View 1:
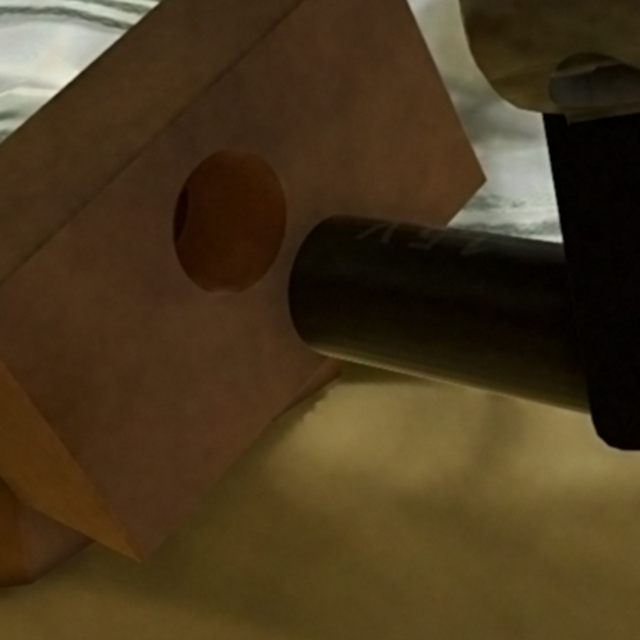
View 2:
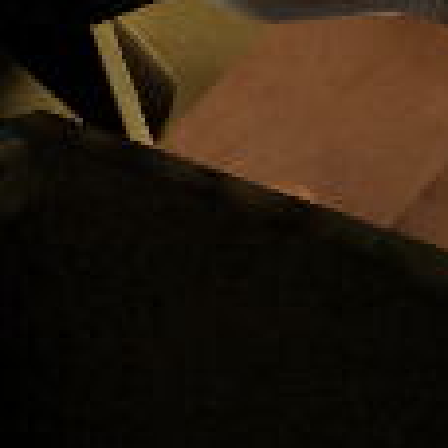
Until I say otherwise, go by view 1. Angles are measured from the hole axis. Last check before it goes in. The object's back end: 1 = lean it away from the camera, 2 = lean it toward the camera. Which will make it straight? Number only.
2
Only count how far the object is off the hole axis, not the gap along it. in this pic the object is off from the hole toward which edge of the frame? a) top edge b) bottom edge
b
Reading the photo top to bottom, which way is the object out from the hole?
Toward the bottom
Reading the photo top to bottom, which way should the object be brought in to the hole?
Toward the top
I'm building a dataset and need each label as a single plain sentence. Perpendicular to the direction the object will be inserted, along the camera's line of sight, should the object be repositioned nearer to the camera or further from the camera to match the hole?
It should be repositioned nearer to the camera.
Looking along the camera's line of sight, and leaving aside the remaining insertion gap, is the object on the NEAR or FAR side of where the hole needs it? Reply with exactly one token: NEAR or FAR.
FAR
